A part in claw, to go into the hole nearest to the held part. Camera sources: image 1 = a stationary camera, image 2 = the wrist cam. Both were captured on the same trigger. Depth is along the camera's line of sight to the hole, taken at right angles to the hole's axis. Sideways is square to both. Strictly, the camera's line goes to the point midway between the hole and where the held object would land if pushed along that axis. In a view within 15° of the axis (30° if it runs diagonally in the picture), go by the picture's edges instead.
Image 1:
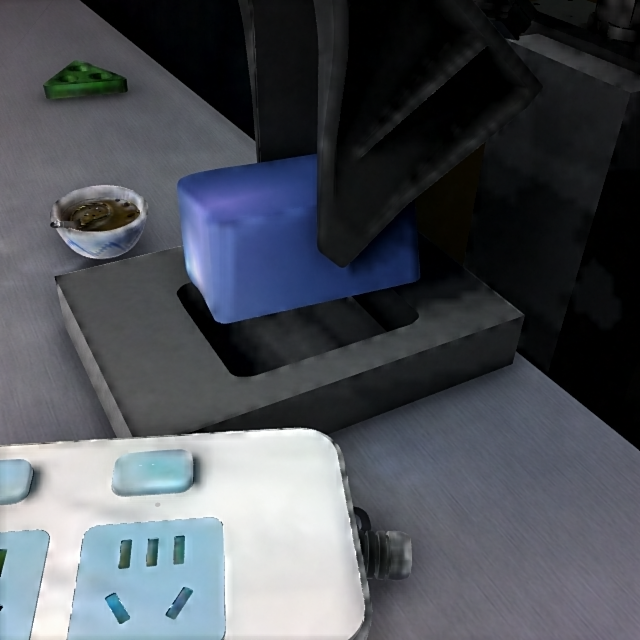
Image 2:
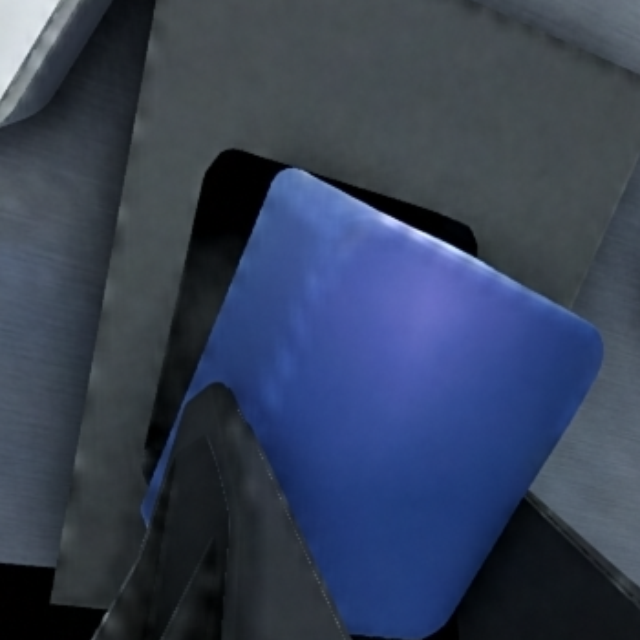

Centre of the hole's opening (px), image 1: x=295, y=303
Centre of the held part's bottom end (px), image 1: x=297, y=273
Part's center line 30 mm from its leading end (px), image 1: x=291, y=194
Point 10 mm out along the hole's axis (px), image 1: x=296, y=281
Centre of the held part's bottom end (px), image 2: x=324, y=392
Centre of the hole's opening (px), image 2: x=306, y=362
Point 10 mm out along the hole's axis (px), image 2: x=314, y=378
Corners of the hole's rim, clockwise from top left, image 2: x=211, y=138, x=488, y=229, x=375, y=525, x=135, y=487
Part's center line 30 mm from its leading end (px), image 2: x=389, y=460
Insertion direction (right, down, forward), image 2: [-0.21, -0.45, 0.87]
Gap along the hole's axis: 11 mm
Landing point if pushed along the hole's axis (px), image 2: x=314, y=373
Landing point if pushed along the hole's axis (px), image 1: x=297, y=298

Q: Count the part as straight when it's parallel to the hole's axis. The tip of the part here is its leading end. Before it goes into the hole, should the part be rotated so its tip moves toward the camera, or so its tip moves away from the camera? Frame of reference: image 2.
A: It should be rotated so its tip moves away from the camera.

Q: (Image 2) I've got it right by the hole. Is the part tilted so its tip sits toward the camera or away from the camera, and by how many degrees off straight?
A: Tip toward the camera, 8°

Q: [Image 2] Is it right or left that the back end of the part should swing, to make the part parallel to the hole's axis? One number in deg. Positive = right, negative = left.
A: -8

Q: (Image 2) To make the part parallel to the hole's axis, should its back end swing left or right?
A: Left

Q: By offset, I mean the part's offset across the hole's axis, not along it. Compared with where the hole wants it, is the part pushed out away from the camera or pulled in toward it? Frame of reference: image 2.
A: Pushed out

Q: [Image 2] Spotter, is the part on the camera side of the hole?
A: No

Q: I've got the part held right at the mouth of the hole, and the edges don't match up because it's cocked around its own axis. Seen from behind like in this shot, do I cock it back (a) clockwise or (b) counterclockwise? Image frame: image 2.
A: b

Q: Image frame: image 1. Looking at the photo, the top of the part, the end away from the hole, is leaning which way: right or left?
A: left

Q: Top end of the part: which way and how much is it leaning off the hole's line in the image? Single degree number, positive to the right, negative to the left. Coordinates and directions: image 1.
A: -6°

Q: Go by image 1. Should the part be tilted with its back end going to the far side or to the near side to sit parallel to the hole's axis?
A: Near side
